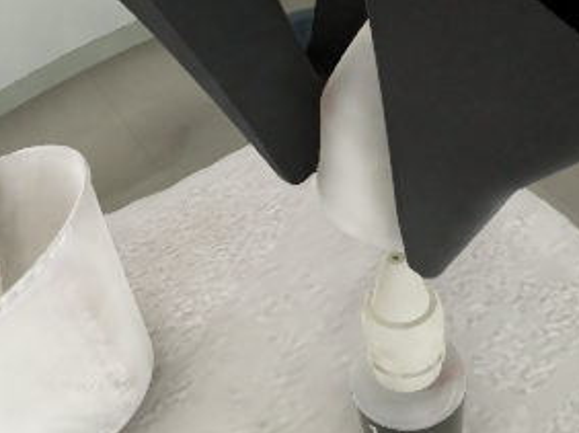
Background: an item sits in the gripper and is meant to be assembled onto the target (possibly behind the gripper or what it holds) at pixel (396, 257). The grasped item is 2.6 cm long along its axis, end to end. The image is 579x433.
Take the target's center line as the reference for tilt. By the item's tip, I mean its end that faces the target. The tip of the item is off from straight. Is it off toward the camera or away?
away

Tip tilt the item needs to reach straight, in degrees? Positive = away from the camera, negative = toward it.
-11°

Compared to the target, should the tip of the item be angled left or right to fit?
Right.
